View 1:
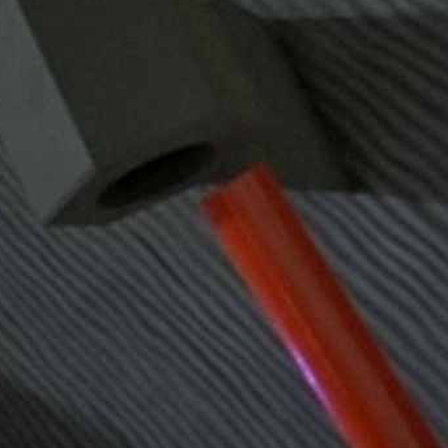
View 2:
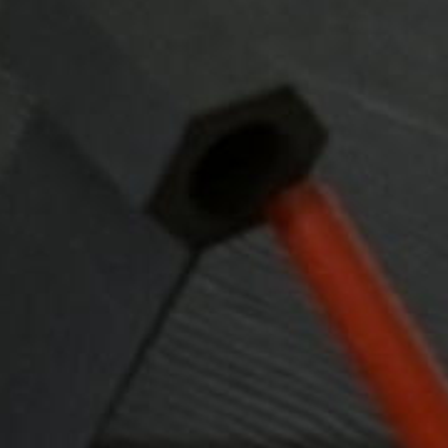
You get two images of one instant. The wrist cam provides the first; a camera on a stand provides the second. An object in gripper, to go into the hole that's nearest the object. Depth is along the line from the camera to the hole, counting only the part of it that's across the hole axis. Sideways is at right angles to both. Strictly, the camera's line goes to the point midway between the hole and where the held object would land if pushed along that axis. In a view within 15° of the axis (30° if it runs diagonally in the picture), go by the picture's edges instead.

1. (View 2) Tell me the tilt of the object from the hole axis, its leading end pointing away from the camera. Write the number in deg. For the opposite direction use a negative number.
-8

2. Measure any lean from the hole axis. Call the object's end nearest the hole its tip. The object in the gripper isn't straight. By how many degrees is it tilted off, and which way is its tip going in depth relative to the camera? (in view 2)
8°, tip toward the camera

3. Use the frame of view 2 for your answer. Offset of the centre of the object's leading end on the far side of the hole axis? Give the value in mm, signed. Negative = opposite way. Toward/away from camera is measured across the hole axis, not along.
5.5

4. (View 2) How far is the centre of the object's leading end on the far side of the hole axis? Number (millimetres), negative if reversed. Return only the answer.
5.5

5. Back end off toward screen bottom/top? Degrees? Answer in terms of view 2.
Toward screen bottom, 13°

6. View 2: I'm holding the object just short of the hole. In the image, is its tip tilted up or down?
Up

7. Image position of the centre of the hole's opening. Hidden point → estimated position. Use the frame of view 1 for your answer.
[158, 175]

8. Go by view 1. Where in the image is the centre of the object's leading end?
[229, 182]

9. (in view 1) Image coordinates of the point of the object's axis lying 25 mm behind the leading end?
[371, 408]

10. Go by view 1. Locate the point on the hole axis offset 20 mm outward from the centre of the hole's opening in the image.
[251, 368]

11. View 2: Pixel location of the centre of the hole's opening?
[242, 171]

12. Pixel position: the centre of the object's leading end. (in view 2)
[296, 203]

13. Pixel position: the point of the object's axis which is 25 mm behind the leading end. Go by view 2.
[408, 386]

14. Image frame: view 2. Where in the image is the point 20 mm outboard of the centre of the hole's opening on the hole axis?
[358, 285]

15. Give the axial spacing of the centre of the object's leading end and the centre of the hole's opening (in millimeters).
3.8 mm

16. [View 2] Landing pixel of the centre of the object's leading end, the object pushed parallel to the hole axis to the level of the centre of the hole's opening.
[275, 183]

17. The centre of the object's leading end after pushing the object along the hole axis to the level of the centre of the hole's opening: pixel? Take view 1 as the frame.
[212, 147]

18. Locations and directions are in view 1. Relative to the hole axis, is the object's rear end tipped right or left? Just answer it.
Right

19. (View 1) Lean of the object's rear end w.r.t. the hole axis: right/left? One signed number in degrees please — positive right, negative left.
6

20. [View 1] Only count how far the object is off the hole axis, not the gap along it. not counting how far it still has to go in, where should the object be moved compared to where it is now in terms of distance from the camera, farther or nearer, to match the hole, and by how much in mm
farther, 0.9 mm
